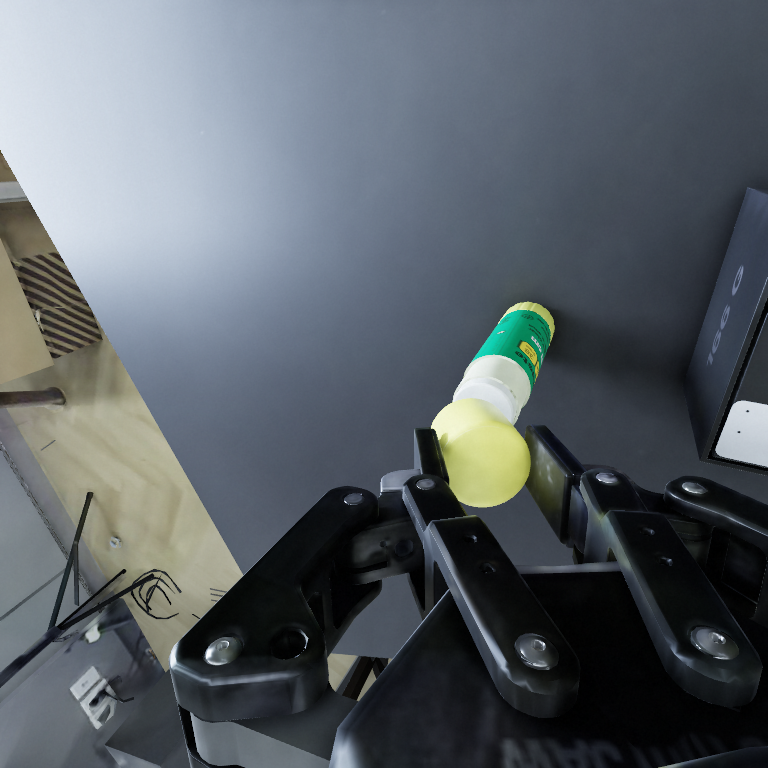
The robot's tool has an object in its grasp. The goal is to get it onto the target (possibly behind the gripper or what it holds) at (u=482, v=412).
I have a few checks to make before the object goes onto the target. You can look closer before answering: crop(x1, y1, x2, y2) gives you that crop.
crop(390, 350, 570, 530)
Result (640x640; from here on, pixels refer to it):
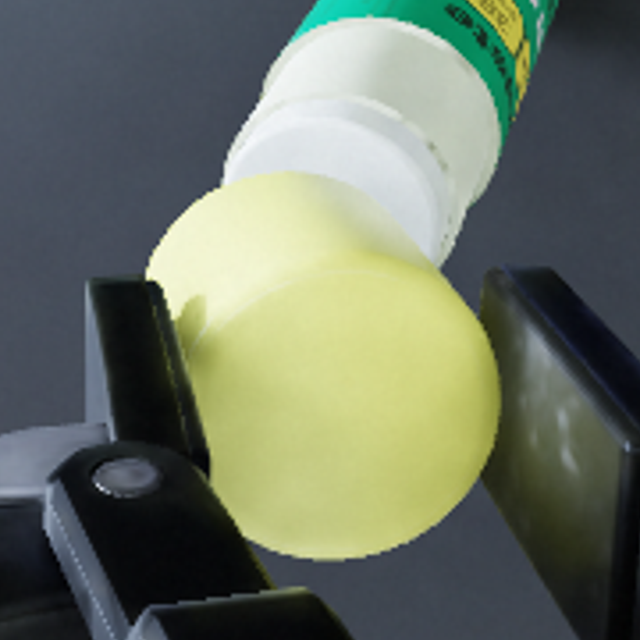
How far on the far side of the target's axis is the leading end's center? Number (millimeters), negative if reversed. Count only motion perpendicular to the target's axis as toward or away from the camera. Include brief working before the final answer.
Leading end at [282, 308], target at [327, 220]
Gap along the axis ≈ 11.6 mm
Pushed straight on, it lands at [309, 258]
Its miss has a component of 41.5 px further from the camera
Scale that way ≈ 7.61 px/mm
Offset = 41.5 / 7.61 = 5.5 mm
Answer: 5.5
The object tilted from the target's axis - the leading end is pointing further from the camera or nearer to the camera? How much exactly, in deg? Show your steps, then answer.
Leading end at [282, 308]
20 mm back along its center line: [319, 377]
If it were straight, that would be at [229, 408]
The difference has a component of 56.5 px nearer to the camera
At about 8.28 px/mm, that's 56.5 / 8.28 = 6.8 mm
Its rear end leans asin(6.8 / 20) = 20° that way, so its leading end points further from the camera
Answer: 20 degrees further
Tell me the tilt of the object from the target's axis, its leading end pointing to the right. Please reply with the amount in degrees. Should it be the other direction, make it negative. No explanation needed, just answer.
-18
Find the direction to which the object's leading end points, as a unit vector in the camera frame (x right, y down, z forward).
[-0.01, -0.23, 0.97]
